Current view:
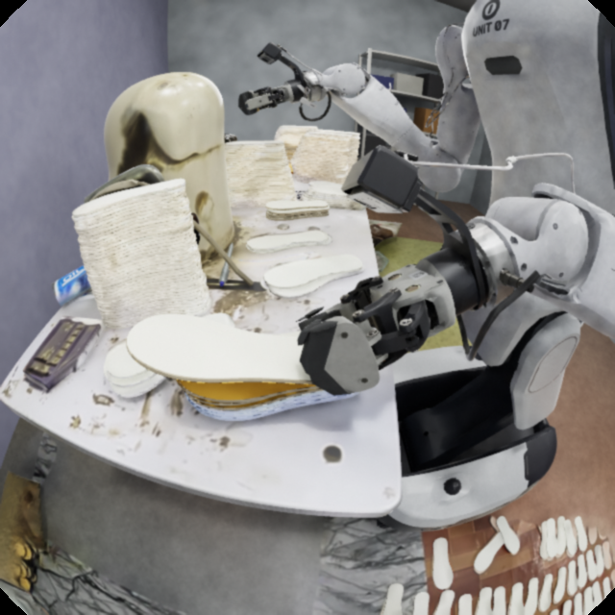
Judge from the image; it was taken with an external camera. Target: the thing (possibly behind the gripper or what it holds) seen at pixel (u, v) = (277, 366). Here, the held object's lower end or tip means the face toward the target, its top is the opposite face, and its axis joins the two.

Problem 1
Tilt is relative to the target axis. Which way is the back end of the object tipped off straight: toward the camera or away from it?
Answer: The back end is tipped away from the camera.
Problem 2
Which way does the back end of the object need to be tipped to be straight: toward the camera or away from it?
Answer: The back end needs to be tipped toward the camera.
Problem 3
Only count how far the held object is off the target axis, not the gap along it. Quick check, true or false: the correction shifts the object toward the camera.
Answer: False
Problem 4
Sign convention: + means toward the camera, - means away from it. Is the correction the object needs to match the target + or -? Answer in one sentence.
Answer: The correction is -.
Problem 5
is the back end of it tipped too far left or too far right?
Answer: right
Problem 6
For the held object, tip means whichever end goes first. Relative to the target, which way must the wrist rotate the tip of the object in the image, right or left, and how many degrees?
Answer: Right, 15 degrees
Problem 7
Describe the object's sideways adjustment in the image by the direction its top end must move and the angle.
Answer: Left, 15°
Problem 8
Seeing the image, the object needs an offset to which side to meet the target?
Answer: The right
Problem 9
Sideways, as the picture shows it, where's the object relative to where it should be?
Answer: Too far left
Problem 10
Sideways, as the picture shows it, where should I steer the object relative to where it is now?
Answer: Further right
